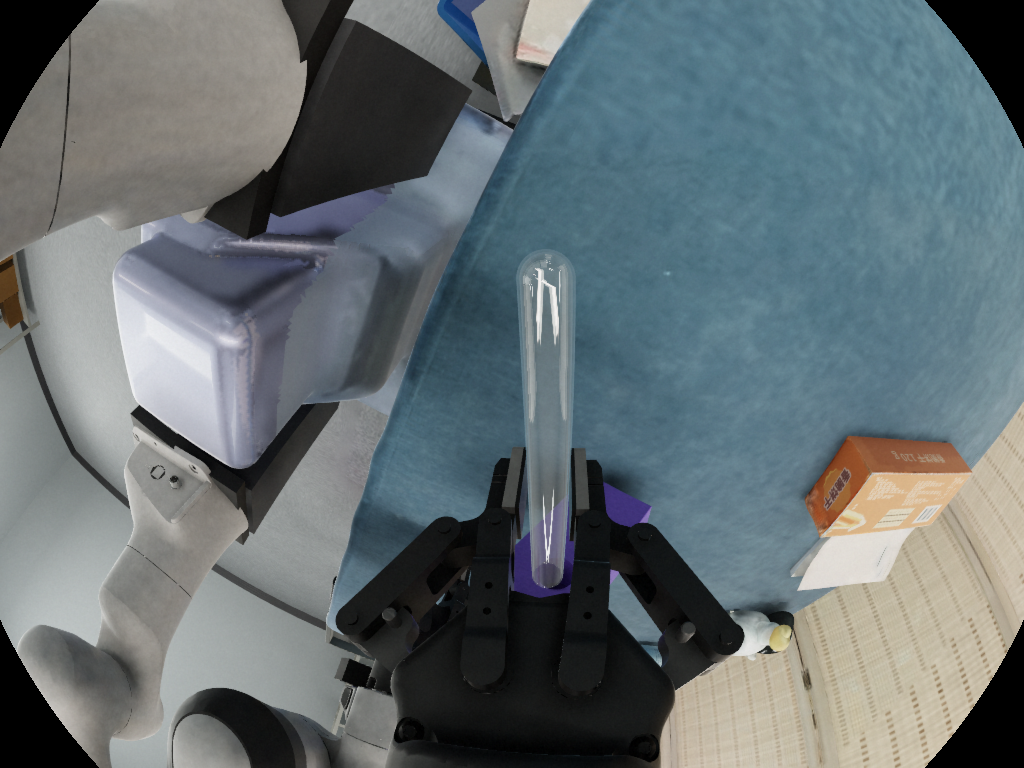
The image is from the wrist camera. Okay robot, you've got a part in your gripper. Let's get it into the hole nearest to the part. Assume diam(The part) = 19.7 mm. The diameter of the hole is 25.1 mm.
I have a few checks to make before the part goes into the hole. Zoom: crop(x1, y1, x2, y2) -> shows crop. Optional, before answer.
crop(480, 510, 590, 620)
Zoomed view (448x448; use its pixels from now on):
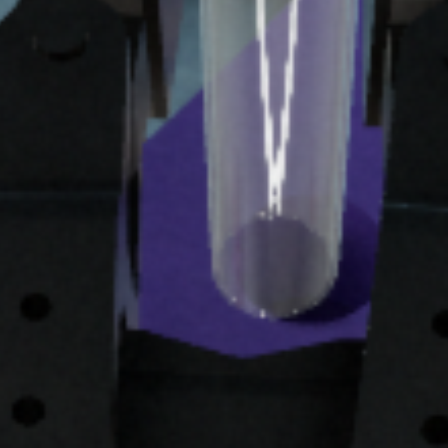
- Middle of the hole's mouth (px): (310, 257)
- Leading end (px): (274, 265)
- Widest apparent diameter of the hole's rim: 155 px
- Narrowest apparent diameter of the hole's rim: 130 px
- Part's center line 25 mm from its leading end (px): (276, 184)
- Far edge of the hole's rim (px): (311, 193)
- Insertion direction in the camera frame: [0.07, 0.84, 0.55]
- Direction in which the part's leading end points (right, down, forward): [0.06, 0.84, 0.54]
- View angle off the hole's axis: 29°
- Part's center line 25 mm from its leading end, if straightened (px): (274, 185)

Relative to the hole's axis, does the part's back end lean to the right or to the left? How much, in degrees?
Right, 1°

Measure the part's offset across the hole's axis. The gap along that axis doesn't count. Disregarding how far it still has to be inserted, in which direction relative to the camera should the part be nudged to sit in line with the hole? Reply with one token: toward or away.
away

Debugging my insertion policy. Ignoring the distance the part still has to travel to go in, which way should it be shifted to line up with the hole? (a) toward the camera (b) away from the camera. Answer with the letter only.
b
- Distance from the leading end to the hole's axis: 7.5 mm
